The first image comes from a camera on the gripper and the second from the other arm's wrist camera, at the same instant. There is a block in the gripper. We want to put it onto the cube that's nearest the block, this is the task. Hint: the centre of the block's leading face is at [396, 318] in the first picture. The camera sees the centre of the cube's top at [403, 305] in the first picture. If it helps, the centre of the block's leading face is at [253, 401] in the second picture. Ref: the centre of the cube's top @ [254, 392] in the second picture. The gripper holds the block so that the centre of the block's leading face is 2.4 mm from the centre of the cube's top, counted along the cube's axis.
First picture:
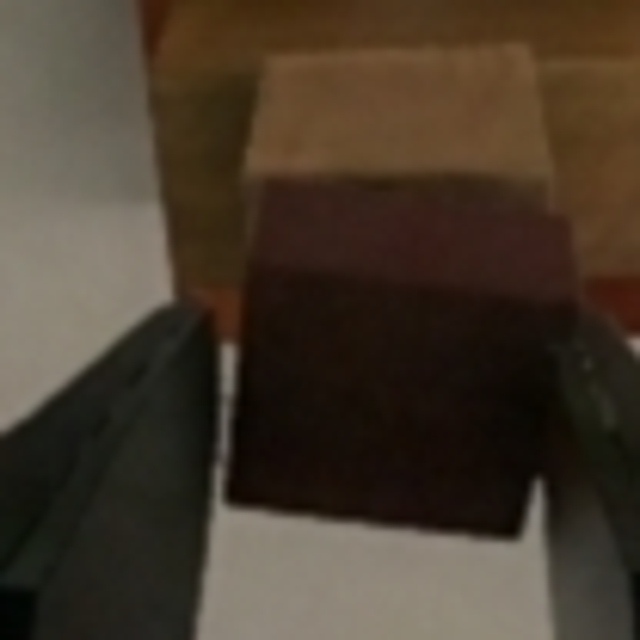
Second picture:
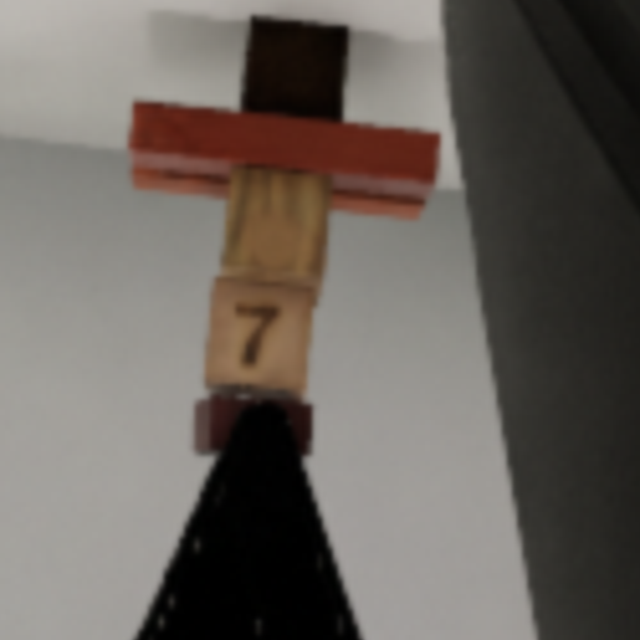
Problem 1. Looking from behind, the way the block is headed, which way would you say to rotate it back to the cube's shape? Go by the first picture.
Counterclockwise.

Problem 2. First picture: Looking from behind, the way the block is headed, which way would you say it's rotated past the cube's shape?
Clockwise.

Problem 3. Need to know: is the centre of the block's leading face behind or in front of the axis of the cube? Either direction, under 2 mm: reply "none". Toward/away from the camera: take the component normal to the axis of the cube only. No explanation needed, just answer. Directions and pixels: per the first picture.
none

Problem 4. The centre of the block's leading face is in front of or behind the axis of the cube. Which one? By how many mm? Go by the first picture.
0 mm
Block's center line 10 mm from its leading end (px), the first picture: [394, 383]
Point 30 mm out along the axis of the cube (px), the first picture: [399, 501]
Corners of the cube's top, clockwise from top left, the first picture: [239, 178], [553, 167], [552, 419], [267, 428]
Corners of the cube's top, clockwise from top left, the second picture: [202, 381], [306, 393], [303, 403], [203, 391]
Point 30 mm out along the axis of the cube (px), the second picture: [243, 502]
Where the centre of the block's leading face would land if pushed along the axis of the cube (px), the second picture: [254, 392]
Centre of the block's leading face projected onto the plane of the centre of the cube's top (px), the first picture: [397, 305]
